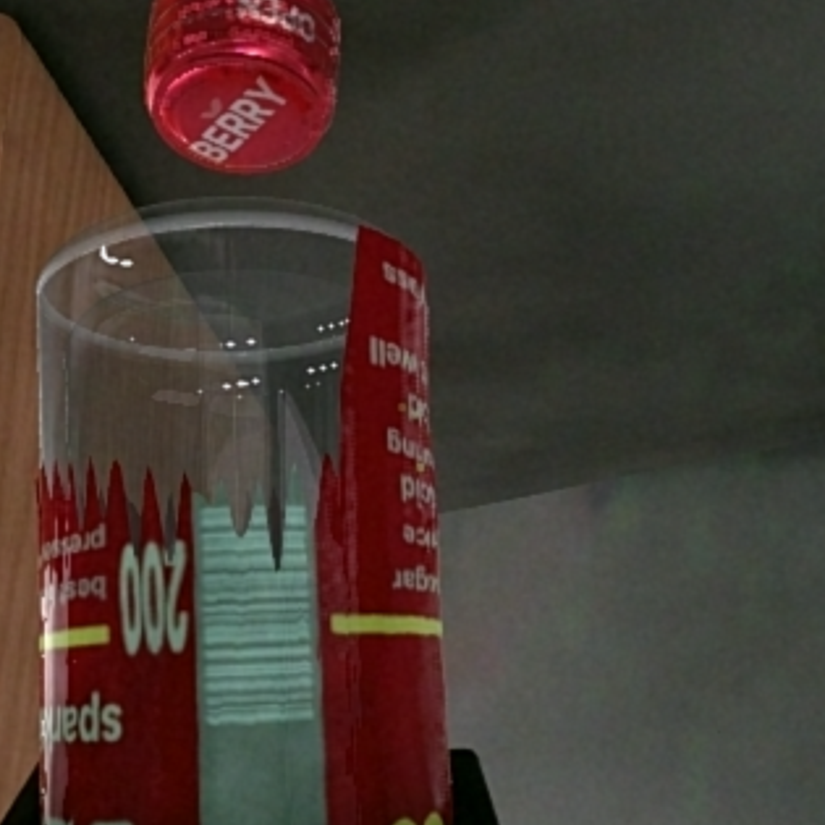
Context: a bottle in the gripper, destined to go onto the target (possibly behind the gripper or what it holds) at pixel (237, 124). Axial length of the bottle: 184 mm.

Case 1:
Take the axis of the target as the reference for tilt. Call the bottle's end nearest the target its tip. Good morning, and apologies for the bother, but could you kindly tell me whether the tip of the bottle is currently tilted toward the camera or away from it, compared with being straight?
Toward
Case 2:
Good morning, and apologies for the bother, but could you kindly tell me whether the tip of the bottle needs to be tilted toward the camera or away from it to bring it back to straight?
Away
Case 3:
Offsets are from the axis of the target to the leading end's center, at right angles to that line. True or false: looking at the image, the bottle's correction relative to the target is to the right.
False
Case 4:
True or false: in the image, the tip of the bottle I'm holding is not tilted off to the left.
False
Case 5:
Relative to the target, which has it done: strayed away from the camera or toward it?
away
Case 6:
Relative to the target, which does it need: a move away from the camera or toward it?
toward
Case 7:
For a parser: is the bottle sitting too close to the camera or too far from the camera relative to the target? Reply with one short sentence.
It is too far from the camera.
